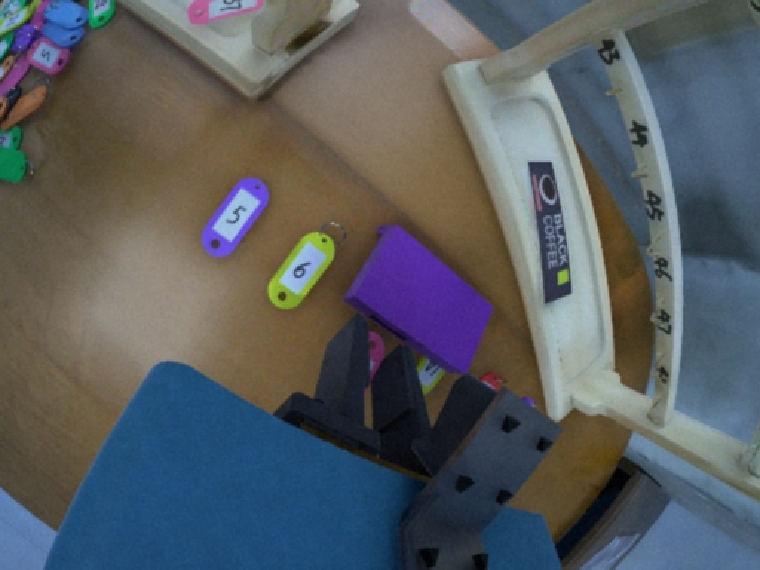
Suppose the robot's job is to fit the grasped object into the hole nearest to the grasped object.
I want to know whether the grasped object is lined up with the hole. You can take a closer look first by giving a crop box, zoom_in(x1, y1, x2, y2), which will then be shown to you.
zoom_in(290, 240, 440, 390)
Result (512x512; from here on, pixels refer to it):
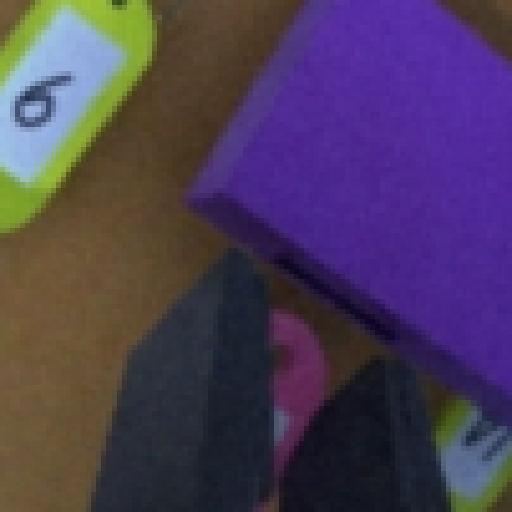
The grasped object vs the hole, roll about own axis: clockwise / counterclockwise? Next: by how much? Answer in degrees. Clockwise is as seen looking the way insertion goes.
12 degrees clockwise
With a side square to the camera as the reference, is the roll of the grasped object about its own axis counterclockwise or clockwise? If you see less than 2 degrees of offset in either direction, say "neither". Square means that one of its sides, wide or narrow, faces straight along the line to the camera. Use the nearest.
clockwise
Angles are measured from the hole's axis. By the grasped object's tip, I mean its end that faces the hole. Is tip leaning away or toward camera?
toward
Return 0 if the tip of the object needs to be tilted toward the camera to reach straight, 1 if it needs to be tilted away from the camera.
1
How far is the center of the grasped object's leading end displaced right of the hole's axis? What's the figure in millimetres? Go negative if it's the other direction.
-4.0
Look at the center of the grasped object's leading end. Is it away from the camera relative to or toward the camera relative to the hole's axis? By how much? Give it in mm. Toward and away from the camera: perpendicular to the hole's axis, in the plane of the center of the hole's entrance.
Can't tell exactly from this view: probably between 6.0 mm toward and 6.0 mm away. A closer look or another angle would help.
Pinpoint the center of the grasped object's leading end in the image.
[295, 319]
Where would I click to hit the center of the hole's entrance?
[338, 299]
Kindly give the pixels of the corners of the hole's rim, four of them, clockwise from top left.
[272, 258], [284, 256], [402, 339], [387, 339]
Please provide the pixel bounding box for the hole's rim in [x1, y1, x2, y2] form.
[272, 256, 402, 339]
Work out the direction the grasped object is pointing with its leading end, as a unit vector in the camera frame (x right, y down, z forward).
[0.48, -0.82, 0.31]
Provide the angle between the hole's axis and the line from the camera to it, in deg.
74
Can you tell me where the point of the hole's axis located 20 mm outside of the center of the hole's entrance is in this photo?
[273, 418]
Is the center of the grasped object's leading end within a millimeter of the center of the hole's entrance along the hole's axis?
no
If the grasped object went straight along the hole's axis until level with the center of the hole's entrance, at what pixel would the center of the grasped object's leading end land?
[317, 280]
